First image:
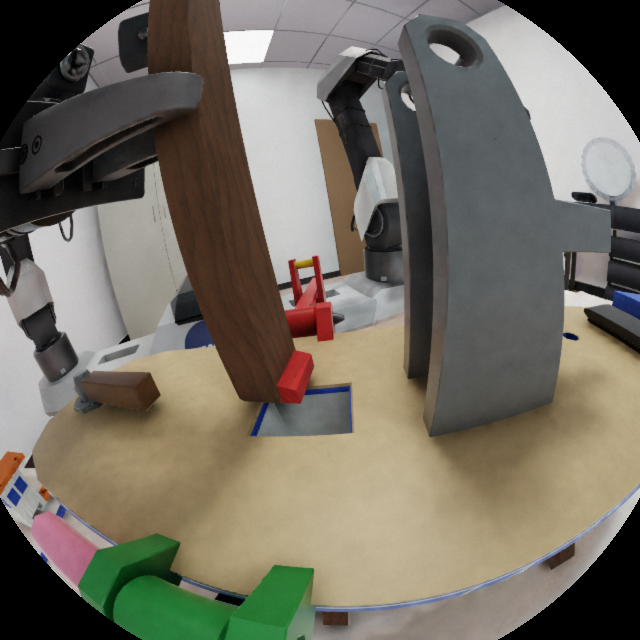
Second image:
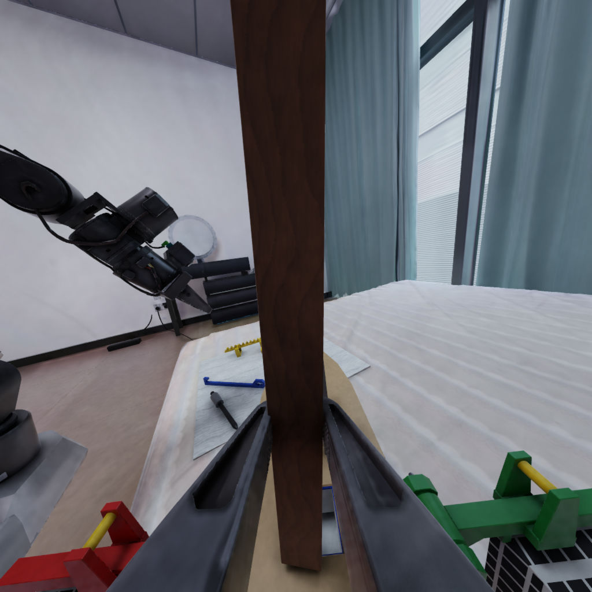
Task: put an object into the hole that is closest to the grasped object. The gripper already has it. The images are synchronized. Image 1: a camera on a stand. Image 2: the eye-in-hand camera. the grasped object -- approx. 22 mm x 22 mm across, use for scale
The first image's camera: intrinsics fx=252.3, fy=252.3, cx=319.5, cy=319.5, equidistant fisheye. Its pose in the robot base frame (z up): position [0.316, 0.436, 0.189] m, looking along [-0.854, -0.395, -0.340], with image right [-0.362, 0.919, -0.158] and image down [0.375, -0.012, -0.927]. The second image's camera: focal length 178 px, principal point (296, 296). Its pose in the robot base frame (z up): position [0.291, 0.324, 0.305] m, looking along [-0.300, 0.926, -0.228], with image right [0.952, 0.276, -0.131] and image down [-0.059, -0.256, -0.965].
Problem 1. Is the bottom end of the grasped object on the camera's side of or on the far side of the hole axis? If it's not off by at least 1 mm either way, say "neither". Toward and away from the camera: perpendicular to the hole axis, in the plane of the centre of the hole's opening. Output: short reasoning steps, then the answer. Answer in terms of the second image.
The second image: bottom at (303, 537), hole at (319, 516)
The first image: bottom at (279, 383), hole at (303, 408)
Let g be the gap along the axis, d the offset away from the second image's camera, and s the offset to the right in the second image
s ≈ -12.2 mm
In the second image it looks -6.5 mm out along the axis: 0.43 g + 0.9 d + 0.07 s = -6.5
In the first image it looks 10.7 mm out along the axis: 0.78 g - 0.09 d - 0.62 s = 10.7
Solving: g = 3.1 mm, d = -7.8 mm
Final answer: Camera's side

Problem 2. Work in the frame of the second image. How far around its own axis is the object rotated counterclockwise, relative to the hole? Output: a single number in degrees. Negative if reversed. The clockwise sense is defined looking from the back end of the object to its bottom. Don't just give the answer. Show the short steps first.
Across its bottom, its midline runs from (285, 534) to (320, 540)
Matched to the hole, that would run from (285, 538) to (320, 536)
So it's rolled about 8° clockwise
Final answer: -8

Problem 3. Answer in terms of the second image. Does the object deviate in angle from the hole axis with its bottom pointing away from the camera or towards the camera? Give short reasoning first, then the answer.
If it were straight, the object would be seen about 24° from end-on
It's seen about 22° from end-on
Its back end leans 24 - 22 = 2° towards the camera, so its bottom points away from the camera
Final answer: Away

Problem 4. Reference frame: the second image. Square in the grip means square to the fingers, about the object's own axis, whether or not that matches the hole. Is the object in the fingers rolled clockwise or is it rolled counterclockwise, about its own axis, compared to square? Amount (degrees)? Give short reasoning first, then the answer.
Across its bottom, its midline runs from (285, 534) to (320, 540)
Square in the fingers, that would run from (285, 538) to (320, 536)
So it's rolled about 8° clockwise
Final answer: 8° clockwise

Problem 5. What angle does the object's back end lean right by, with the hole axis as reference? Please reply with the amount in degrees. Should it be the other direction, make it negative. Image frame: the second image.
5

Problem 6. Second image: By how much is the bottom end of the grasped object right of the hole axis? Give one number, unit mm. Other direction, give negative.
-12.2

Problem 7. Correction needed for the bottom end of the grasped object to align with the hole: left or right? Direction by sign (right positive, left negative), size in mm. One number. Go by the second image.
12.2
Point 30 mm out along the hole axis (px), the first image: (282, 322)
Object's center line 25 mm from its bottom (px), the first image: (258, 322)
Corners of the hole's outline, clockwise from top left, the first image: (266, 389), (351, 383), (353, 432), (247, 435)
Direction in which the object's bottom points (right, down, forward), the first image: [0.19, 0.88, 0.43]
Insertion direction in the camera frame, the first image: [0.16, 0.93, 0.34]
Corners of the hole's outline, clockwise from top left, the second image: (300, 488), (332, 484), (344, 553), (302, 558)
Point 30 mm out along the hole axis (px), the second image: (314, 483)
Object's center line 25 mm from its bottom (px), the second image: (302, 510)
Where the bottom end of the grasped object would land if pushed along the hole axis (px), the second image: (303, 540)
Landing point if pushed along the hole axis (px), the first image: (281, 390)

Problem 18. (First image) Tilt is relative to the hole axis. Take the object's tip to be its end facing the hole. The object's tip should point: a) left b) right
a
